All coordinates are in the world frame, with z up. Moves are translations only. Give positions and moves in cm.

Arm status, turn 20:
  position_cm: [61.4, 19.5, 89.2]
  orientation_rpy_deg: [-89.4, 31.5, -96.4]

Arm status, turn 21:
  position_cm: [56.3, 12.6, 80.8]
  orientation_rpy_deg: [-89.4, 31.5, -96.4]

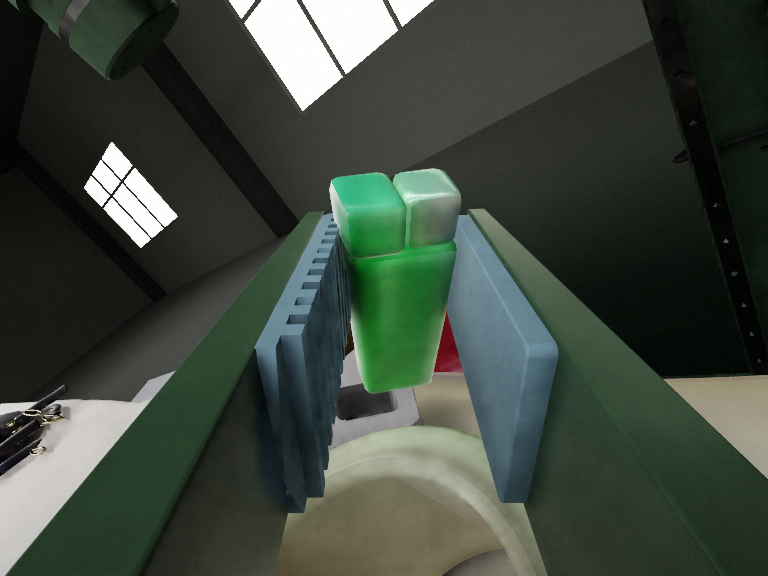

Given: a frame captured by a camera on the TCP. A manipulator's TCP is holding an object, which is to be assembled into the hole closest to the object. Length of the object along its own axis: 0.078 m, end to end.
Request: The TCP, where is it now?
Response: [56.3, 12.6, 80.8]
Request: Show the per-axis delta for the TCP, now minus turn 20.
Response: [-5.1, -6.9, -8.4]
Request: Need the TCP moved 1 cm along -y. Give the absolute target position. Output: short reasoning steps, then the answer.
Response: Now at [56.3, 12.6, 80.8]
Move by [0.0, -1.0, 0.0]
x: 56.3 + 0.0 = 56.3
y: 12.6 - 1.0 = 11.6
z: 80.8 + 0.0 = 80.8
So: [56.3, 11.6, 80.8]
